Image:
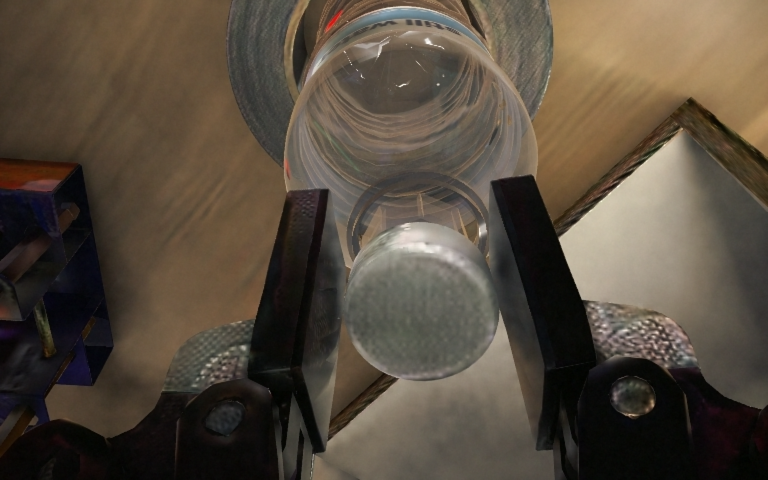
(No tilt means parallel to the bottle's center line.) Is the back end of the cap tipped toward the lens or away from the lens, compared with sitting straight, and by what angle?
Toward the lens, 6°

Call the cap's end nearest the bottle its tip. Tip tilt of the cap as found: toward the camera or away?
As found, the tip is tilted 6° away from the camera.

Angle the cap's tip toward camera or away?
toward
